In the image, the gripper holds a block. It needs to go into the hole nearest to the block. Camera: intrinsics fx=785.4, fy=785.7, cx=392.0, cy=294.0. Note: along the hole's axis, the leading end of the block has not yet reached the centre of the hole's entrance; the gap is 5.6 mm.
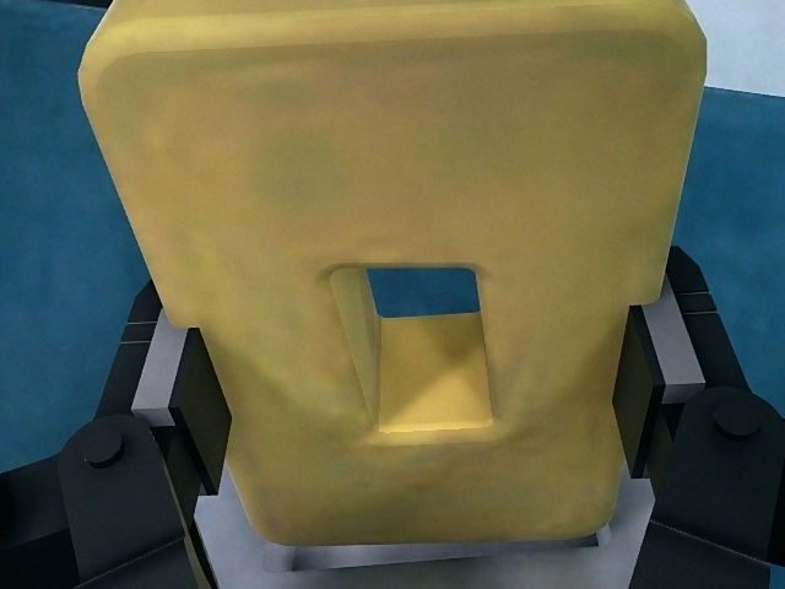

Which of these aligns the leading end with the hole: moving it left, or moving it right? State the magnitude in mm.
Right, 0.3 mm
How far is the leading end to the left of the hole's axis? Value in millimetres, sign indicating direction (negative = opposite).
0.3
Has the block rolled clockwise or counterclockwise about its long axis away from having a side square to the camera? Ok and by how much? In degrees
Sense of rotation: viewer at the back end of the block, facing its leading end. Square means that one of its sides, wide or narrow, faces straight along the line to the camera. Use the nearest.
Clockwise, 1°
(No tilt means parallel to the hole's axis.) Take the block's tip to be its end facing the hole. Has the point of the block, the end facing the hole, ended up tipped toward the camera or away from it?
Away from it
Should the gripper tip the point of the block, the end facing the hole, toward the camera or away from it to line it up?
Toward the camera
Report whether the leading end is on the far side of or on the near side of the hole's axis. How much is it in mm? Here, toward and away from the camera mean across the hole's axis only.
0.0 mm
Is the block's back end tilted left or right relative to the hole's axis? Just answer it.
Right
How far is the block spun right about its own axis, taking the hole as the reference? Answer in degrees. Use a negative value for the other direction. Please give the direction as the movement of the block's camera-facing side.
0
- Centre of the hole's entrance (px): (431, 502)
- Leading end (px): (426, 485)
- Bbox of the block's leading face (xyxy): [276, 426, 582, 550]
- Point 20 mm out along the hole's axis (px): (419, 437)
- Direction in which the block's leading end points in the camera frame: [0.05, 0.71, 0.70]
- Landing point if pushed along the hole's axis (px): (429, 502)
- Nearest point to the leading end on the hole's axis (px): (428, 484)
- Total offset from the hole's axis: 0.3 mm
